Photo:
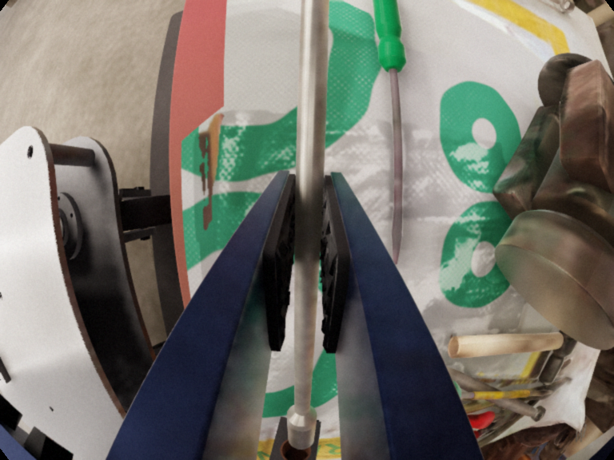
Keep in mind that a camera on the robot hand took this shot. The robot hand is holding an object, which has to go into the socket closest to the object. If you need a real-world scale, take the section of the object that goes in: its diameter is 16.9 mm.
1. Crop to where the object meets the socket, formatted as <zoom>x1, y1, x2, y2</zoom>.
<zoom>270, 360, 370, 460</zoom>
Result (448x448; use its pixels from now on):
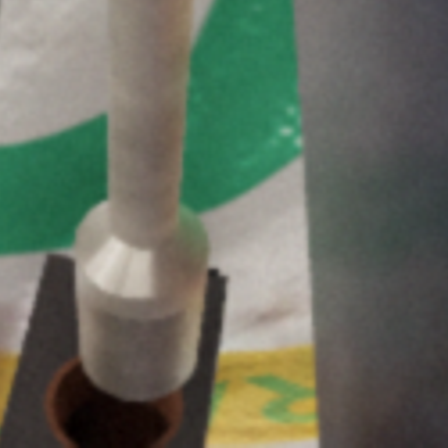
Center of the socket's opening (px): (114, 404)
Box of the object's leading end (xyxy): [80, 306, 196, 402]
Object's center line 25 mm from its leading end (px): (140, 285)
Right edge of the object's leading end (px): (196, 351)
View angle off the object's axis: 23°
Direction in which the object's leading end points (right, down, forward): [-0.03, 0.93, 0.36]
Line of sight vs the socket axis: 21°
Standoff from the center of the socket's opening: 30 mm
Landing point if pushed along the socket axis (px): (140, 419)
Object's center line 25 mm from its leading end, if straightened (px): (136, 282)
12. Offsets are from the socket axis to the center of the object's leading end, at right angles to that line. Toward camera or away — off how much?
3 mm toward the camera.
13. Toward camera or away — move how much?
3 mm away from the camera.
